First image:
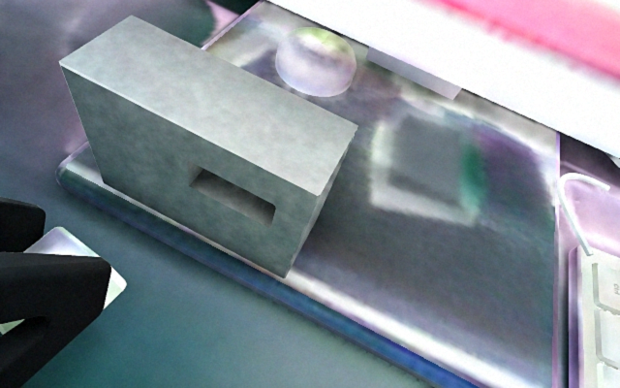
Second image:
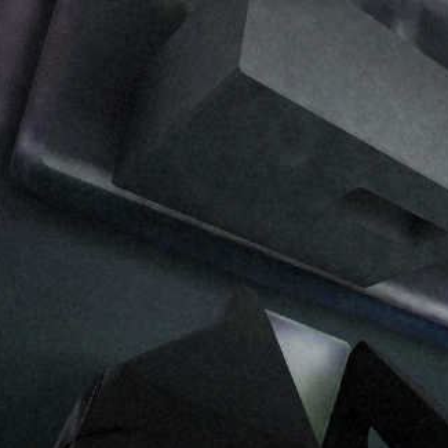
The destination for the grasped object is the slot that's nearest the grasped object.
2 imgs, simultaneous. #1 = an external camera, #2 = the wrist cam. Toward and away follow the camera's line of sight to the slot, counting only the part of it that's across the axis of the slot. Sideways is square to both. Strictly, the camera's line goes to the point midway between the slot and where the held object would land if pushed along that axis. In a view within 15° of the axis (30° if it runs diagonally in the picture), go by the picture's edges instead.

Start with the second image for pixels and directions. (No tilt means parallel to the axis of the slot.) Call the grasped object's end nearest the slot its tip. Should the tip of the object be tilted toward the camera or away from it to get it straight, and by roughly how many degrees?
Toward the camera, 2.1°

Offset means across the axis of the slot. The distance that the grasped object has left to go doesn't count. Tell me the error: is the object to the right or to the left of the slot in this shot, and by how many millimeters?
To the left, 18.3 millimeters

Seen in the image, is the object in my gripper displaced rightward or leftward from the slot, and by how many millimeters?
Leftward, 18.3 mm

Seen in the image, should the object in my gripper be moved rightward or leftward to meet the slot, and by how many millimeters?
Rightward, 18.3 mm

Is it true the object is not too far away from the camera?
Yes

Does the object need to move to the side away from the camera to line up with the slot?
Yes

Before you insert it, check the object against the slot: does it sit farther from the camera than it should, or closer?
Closer

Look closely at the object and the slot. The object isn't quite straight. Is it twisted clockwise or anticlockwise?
anticlockwise

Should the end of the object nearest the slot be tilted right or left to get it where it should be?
left
